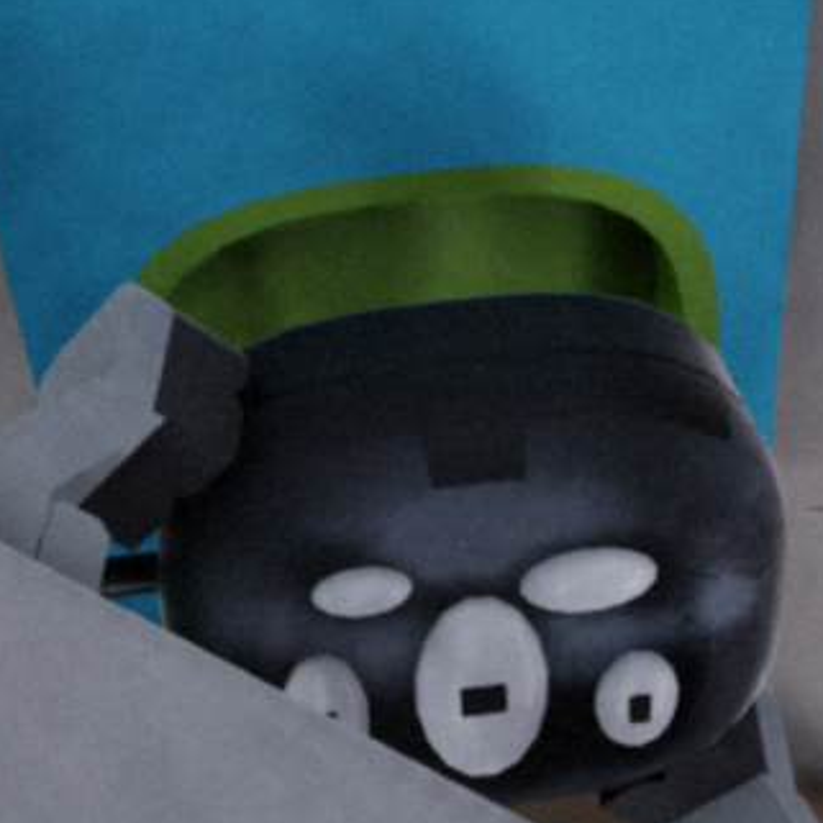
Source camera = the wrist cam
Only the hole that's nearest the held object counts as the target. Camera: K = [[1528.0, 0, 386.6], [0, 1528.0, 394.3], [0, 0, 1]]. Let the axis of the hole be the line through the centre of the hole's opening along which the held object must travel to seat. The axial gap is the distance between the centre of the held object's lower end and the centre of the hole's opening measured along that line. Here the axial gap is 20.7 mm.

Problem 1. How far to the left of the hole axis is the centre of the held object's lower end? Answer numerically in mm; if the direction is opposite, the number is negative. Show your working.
Leading end at (452, 493), hole at (421, 397)
Gap along the axis ≈ 20.7 mm
Pushed straight in, it lands at (427, 390)
Its miss has a component of 7.6 px to the right
Scale that way ≈ 7.85 px/mm
Offset = 7.6 / 7.85 = 1.0 mm
Answer: -1.0
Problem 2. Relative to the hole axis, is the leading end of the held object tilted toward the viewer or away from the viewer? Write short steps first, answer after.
Leading end at (452, 493)
30 mm back along its center line: (492, 674)
If it were straight, that would be at (497, 682)
The difference has a component of 9.2 px toward the viewer
At about 6.88 px/mm, that's 9.2 / 6.88 = 1.3 mm
Its rear end leans asin(1.3 / 30) = 2° that way, so its leading end points away from the viewer
Answer: away
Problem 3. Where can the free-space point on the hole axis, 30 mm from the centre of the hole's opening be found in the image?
(457, 553)
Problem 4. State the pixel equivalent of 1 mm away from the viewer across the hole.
6.3
